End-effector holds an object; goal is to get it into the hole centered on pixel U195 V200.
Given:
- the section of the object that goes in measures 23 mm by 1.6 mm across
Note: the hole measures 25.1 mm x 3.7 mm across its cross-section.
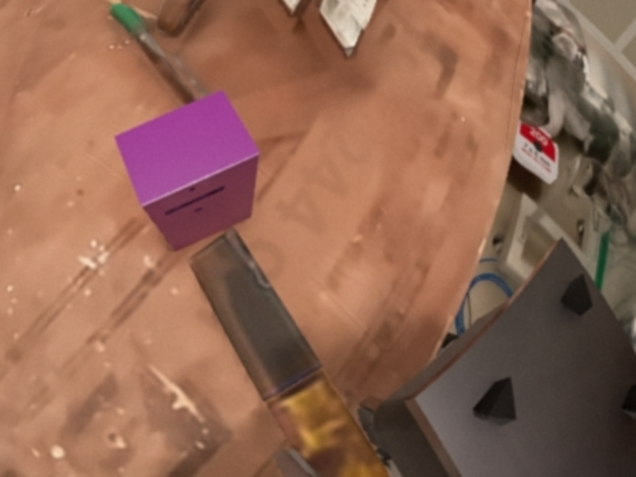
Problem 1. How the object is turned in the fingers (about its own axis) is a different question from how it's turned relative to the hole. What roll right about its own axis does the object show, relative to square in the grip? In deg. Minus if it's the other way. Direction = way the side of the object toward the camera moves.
-24
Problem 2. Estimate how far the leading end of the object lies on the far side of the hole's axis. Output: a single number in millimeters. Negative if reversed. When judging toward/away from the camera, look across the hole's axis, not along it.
8.3
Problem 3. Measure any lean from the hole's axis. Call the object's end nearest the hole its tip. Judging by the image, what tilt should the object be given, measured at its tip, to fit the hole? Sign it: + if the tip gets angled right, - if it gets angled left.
4°
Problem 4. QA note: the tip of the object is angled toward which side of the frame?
Left
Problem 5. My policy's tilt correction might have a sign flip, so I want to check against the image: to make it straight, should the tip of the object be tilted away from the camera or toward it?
The tip should be tilted toward the camera.
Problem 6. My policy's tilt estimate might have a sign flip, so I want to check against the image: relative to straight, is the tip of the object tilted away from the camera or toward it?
The tip is tilted away from the camera.
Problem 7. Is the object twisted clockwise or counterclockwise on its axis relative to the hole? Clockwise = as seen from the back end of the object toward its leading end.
counterclockwise
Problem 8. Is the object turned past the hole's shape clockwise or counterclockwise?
counterclockwise
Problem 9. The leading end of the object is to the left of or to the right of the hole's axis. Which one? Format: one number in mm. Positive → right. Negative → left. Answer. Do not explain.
-1.7
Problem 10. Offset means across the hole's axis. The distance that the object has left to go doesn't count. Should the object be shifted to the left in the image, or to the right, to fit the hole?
It should be shifted to the right.
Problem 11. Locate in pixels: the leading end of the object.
(210, 243)
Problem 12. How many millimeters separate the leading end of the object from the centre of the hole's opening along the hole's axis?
16.0 mm
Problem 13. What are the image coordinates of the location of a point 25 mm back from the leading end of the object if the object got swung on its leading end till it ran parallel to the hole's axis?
(237, 301)
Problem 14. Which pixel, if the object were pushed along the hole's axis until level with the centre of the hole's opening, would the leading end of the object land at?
(194, 208)
